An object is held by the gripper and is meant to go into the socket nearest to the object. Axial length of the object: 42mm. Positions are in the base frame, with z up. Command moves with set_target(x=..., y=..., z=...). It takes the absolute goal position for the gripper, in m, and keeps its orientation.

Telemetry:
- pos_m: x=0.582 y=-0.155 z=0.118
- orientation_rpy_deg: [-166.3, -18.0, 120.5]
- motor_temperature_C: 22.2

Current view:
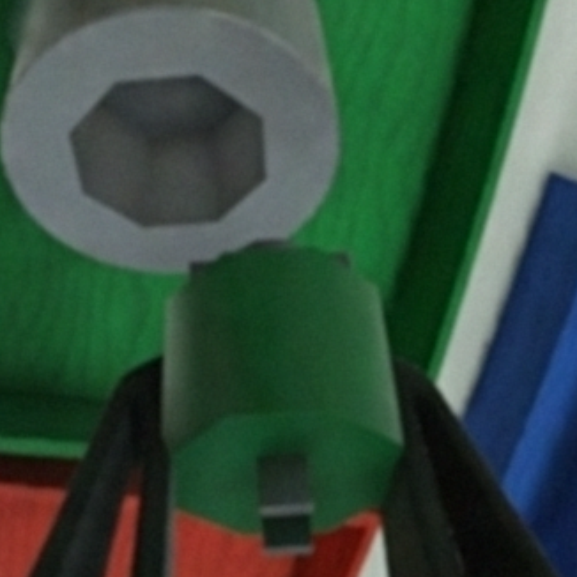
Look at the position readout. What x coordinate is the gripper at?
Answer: 0.582 m
